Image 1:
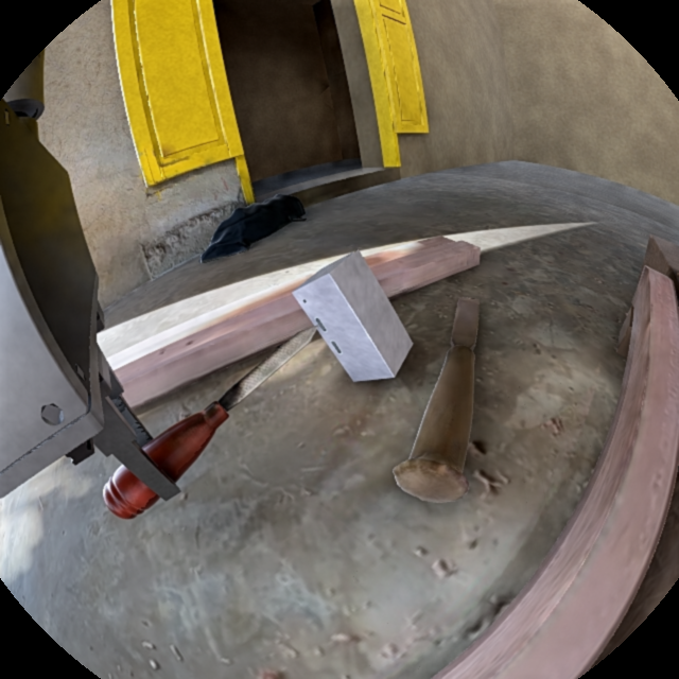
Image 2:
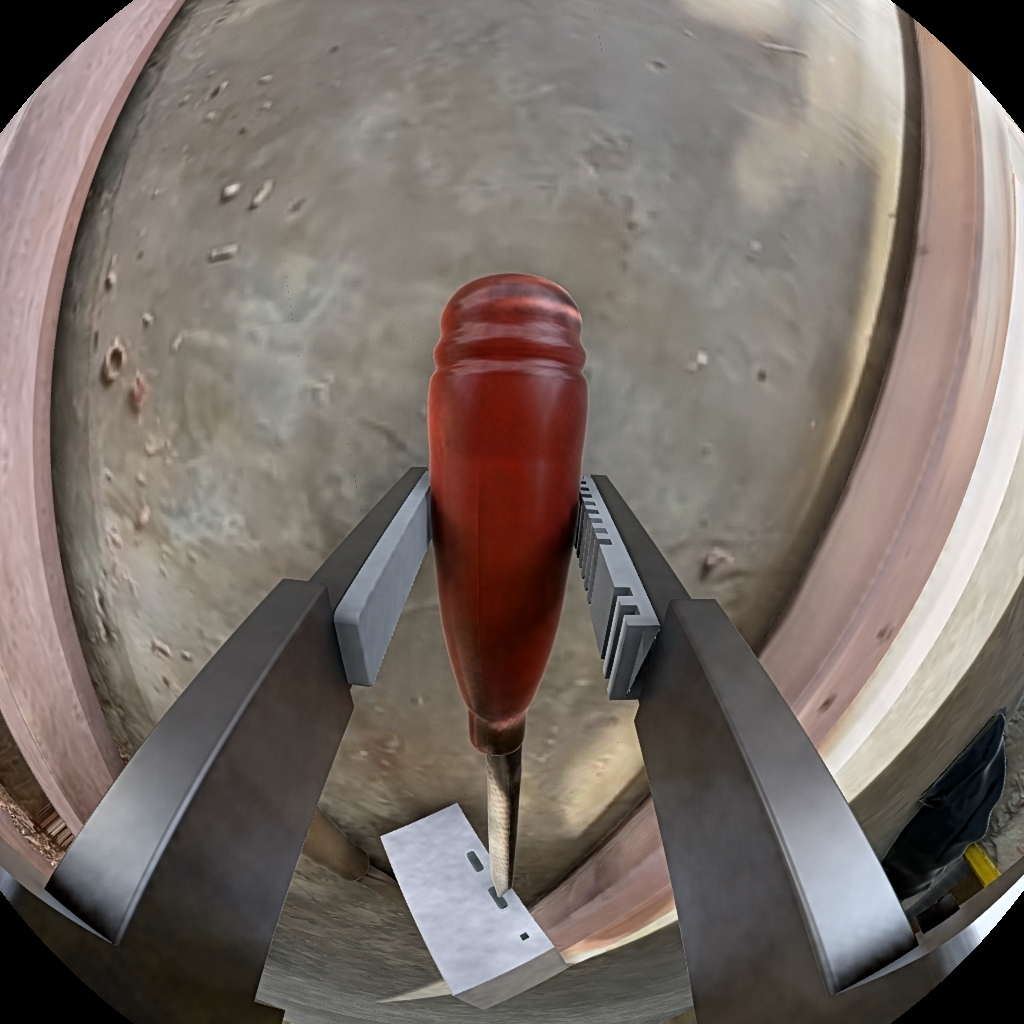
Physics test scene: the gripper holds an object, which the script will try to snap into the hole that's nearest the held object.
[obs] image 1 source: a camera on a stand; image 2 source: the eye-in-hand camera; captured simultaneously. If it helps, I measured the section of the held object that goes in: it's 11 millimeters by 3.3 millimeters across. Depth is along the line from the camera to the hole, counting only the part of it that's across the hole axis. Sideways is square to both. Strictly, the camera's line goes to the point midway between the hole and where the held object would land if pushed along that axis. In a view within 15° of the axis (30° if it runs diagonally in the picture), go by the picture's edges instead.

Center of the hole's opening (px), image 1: [320, 324]
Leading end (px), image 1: [317, 325]
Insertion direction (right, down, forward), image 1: [0.50, -0.60, 0.63]
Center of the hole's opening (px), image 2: [497, 897]
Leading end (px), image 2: [500, 895]
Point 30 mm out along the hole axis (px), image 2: [476, 867]
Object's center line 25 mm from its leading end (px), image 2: [501, 864]
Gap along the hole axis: 1.7 mm
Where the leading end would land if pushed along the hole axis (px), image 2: [501, 897]
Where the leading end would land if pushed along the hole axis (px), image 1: [319, 324]
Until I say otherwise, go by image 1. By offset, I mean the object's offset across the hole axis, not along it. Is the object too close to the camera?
No.
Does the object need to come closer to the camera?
Yes.
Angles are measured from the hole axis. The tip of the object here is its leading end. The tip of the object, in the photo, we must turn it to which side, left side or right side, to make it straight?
left
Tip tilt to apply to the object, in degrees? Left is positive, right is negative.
+6°
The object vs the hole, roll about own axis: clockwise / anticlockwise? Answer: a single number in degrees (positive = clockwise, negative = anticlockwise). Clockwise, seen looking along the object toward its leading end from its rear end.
-12
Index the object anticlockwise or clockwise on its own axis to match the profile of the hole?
Clockwise
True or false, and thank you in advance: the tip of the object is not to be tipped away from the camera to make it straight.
False
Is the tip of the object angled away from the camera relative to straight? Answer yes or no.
no
